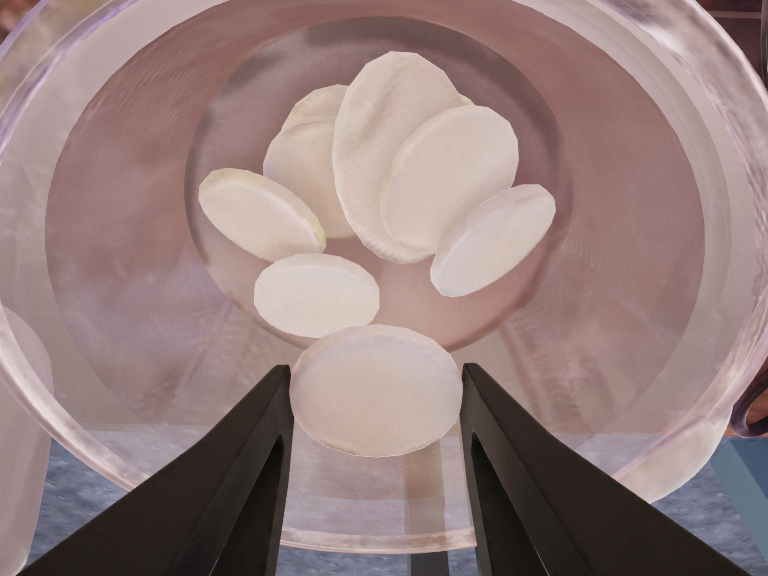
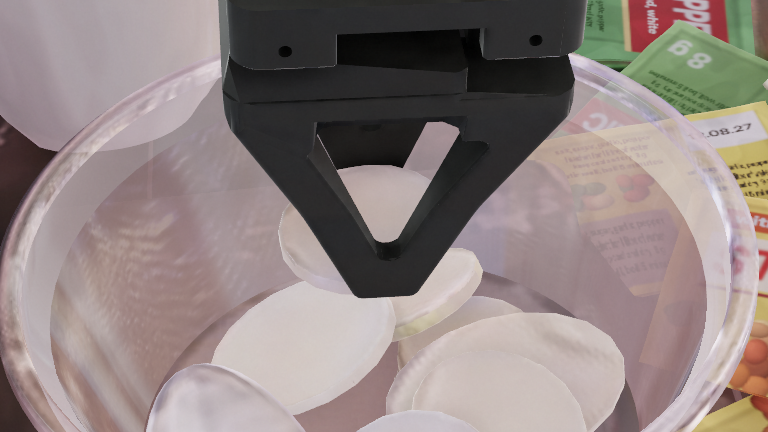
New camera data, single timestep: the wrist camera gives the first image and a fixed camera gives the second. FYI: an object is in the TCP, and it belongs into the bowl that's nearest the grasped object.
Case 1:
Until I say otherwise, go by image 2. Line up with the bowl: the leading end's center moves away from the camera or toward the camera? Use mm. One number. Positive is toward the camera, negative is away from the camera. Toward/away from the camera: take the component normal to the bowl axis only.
-1
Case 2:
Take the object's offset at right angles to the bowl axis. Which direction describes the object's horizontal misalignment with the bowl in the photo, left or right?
Left
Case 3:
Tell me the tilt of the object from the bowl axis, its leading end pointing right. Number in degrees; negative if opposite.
0
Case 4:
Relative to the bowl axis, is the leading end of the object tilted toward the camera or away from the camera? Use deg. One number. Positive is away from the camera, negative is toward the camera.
3
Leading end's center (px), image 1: (376, 388)
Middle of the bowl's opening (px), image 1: (373, 375)
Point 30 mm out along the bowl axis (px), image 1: (369, 496)
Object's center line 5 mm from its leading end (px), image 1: (377, 405)
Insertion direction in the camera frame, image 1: [0.01, -0.61, 0.79]
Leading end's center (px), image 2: (367, 236)
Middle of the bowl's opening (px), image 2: (373, 240)
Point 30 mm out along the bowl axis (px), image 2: (365, 142)
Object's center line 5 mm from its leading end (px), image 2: (365, 220)
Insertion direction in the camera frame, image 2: [0.06, 0.75, 0.66]
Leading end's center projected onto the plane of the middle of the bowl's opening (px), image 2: (367, 243)
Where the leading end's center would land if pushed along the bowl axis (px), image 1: (376, 380)
